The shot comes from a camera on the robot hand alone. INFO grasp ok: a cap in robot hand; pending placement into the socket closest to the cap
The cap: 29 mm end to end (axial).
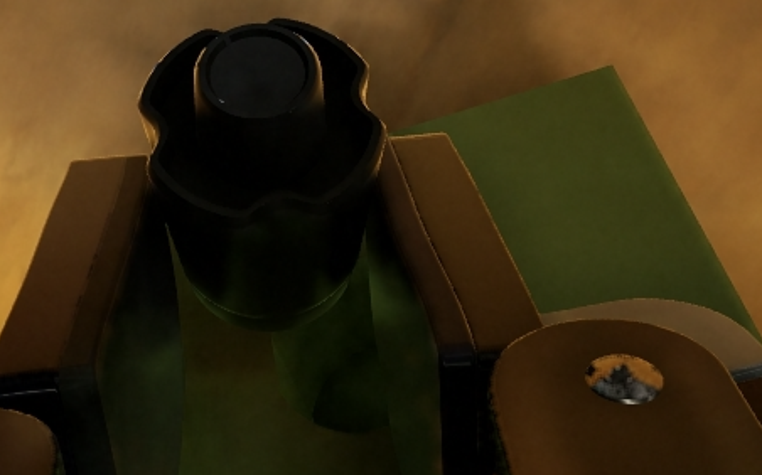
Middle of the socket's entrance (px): [370, 337]
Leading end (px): [269, 255]
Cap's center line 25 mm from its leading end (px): [259, 99]
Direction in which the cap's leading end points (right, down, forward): [0.03, 0.51, 0.86]
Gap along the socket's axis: 13.4 mm
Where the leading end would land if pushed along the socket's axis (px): [306, 331]
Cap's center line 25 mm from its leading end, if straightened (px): [179, 66]

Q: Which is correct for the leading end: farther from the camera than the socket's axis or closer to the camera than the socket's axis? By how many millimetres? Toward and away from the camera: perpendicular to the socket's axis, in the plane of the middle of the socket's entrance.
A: Farther, 3.8 mm

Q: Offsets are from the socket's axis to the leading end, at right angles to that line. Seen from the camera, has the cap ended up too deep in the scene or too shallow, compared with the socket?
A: Too deep

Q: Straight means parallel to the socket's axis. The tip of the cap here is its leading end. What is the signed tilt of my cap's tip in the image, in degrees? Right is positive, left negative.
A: -10.3°

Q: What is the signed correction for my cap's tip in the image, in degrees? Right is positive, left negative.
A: 10.3°

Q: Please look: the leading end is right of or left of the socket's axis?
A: Left

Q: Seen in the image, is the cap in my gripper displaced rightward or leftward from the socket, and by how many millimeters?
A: Leftward, 5.7 mm

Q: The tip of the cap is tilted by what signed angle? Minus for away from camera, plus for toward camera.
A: -13.5°
